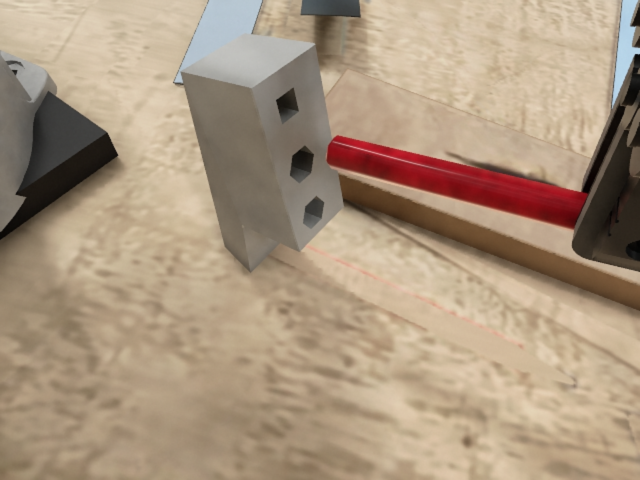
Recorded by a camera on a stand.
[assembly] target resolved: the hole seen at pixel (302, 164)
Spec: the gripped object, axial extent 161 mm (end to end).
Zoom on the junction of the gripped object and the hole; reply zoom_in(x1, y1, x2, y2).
zoom_in(210, 60, 430, 280)
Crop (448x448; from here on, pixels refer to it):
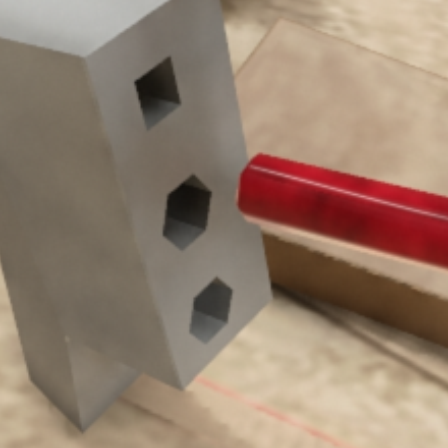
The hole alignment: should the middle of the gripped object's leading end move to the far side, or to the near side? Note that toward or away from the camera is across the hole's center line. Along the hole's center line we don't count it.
Far side
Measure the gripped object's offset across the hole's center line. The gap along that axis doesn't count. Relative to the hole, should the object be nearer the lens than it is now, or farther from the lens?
Farther
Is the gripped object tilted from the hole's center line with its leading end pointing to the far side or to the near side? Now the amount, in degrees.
14° to the near side
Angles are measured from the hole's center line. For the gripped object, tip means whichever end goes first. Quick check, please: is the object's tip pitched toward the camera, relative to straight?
Yes
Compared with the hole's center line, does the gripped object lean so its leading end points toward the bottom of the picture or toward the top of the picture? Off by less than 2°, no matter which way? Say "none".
Down
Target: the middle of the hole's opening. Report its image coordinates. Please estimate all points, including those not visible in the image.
x=187, y=213
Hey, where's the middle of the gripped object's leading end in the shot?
x=246, y=186
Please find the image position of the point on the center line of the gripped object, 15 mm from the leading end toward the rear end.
x=346, y=211
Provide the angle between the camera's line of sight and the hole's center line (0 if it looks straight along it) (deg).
52
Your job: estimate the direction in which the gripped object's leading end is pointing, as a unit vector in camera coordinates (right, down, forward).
[-0.90, -0.29, 0.33]
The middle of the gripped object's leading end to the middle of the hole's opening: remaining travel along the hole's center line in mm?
12 mm
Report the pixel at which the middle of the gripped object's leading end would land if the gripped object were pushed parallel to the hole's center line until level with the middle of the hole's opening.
x=182, y=167
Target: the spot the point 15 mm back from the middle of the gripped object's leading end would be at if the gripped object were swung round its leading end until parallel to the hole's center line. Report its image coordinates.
x=336, y=212
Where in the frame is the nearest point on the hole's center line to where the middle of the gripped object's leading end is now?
x=249, y=234
